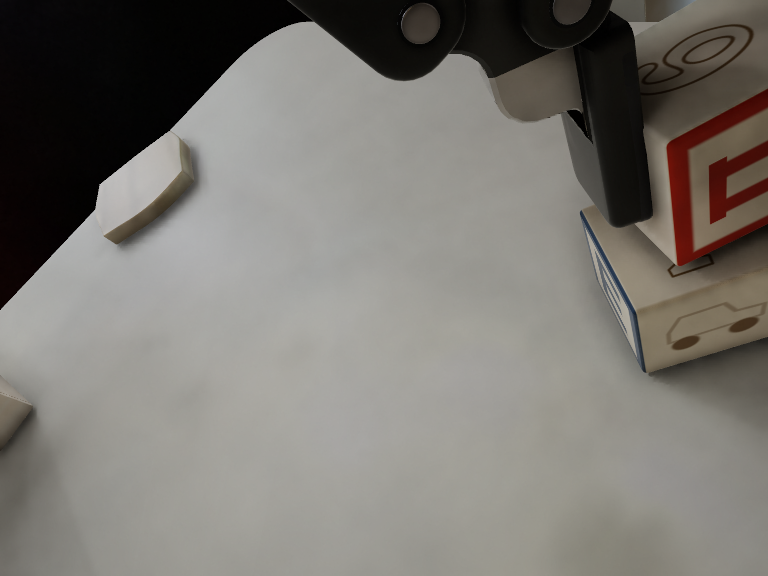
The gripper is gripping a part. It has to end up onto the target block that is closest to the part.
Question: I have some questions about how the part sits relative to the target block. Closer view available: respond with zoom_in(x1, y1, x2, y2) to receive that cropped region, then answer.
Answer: zoom_in(338, 0, 768, 430)
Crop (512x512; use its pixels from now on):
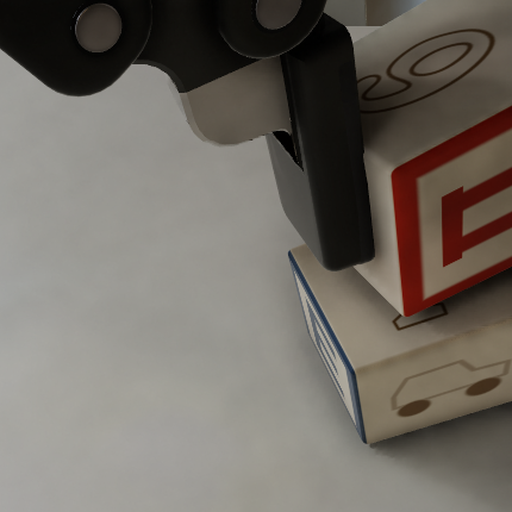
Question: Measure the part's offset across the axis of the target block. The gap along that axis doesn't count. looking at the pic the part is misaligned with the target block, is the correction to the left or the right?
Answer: to the left
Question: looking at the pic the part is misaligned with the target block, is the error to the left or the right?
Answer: to the right
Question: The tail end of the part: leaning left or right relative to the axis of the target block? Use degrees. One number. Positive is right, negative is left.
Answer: -2
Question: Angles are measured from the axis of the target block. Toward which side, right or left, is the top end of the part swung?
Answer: left
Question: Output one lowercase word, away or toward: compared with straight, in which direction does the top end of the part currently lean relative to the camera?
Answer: away
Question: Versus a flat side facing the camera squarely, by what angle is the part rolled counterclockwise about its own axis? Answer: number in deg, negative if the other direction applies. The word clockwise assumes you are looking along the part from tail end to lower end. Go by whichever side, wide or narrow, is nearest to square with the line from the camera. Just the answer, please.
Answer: 33
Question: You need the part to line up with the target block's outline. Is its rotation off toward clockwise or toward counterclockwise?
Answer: It's off toward counterclockwise.
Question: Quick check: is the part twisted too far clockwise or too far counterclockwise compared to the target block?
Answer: counterclockwise
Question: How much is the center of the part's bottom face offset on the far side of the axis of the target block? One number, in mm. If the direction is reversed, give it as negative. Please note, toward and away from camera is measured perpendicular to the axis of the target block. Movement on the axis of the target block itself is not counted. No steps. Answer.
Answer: 8.6
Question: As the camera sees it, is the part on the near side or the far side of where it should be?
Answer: the far side
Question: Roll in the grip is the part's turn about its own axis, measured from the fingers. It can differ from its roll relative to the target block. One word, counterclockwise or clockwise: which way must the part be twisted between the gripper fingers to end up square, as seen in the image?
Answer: clockwise
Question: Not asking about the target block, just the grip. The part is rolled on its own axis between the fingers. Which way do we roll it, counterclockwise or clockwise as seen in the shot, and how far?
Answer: Clockwise, 8°
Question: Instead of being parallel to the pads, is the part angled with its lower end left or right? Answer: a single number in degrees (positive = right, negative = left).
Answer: 2
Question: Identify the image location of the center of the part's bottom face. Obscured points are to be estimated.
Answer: [435, 223]
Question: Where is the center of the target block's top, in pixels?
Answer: [405, 272]
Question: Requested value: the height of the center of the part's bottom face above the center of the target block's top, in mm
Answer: 1.8
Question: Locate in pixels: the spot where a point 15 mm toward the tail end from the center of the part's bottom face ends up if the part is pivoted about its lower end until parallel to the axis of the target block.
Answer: [436, 157]
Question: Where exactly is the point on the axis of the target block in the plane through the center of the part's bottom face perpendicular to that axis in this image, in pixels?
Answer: [405, 265]
